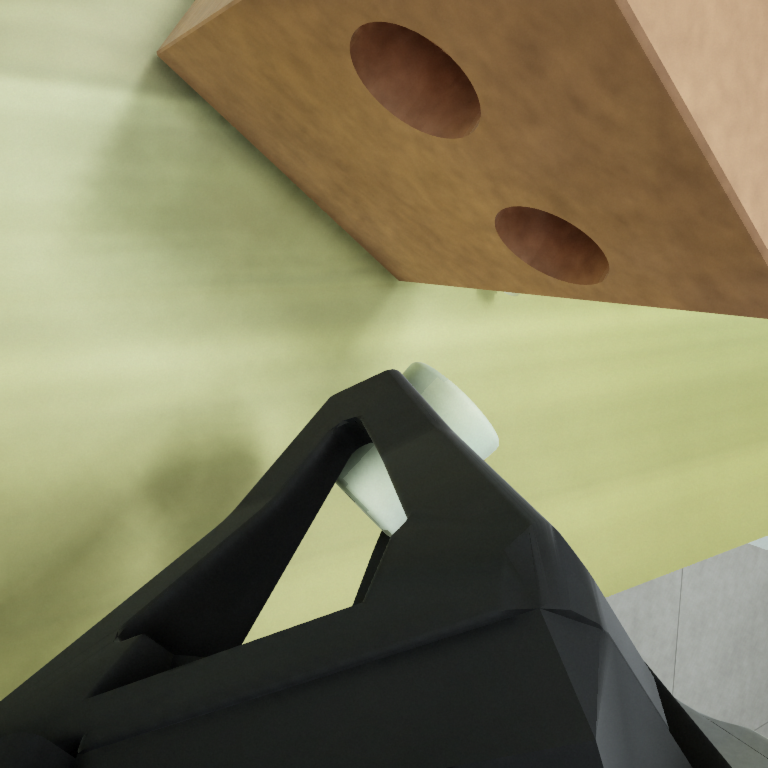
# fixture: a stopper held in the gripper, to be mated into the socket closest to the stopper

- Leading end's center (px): [456, 402]
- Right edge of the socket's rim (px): [606, 278]
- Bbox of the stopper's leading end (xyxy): [414, 359, 501, 445]
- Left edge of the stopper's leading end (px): [414, 361]
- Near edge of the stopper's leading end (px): [464, 390]
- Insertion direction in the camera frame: [0.52, -0.84, 0.17]
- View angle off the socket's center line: 64°
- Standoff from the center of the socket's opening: 35 mm
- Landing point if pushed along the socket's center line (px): [548, 247]
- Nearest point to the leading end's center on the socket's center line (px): [458, 403]
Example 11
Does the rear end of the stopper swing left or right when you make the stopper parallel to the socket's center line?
Right
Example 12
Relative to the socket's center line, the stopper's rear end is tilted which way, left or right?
Left
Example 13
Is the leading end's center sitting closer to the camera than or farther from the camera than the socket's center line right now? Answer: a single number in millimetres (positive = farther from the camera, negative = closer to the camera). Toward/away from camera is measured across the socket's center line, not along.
0
